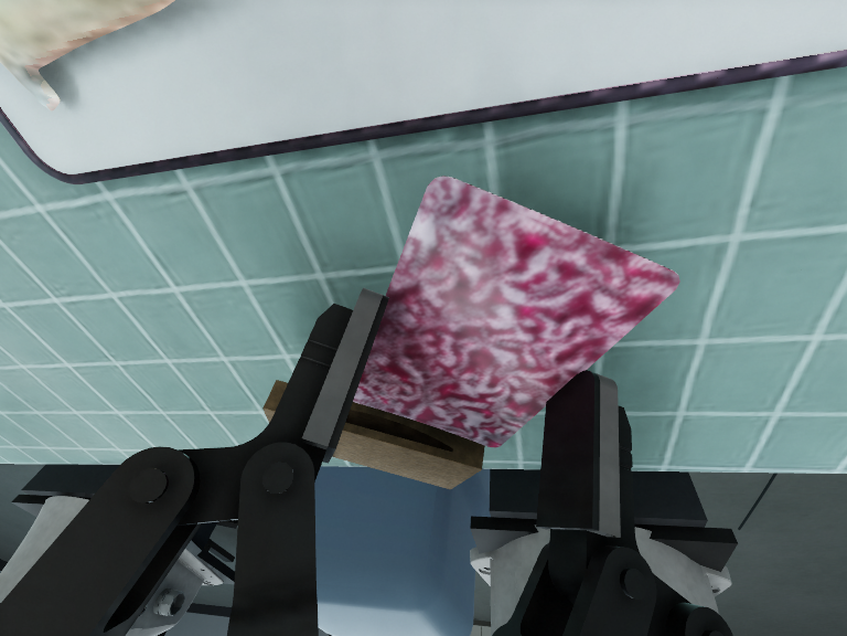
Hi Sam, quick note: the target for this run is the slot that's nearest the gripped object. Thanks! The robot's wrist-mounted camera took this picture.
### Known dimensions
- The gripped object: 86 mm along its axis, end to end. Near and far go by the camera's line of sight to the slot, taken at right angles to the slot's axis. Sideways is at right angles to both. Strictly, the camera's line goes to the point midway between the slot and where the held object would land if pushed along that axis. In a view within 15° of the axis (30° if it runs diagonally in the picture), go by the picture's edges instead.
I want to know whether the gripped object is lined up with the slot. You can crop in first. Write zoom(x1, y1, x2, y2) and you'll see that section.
zoom(280, 210, 680, 610)
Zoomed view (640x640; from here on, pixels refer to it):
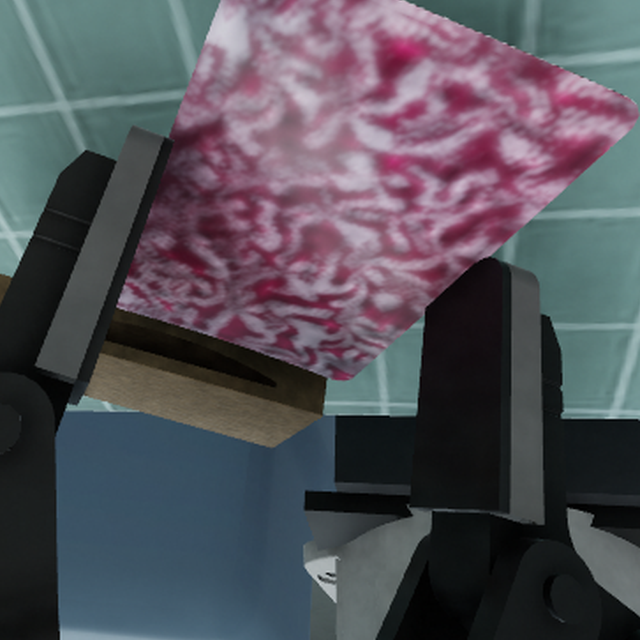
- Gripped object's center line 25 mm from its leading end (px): (271, 283)
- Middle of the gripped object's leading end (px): (228, 343)
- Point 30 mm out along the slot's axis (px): (170, 296)
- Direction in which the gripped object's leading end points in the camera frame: [-0.33, 0.64, 0.69]
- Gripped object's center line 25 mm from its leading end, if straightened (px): (254, 302)
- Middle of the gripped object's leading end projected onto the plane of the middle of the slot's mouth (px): (216, 361)
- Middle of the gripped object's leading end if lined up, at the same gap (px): (162, 321)
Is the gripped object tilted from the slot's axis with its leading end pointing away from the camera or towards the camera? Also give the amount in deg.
12° towards
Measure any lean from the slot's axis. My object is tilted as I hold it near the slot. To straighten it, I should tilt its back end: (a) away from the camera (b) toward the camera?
b
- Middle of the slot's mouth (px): (155, 342)
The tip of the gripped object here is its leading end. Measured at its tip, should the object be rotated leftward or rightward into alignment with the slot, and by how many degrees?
Rightward, 3°
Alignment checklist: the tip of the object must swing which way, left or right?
right
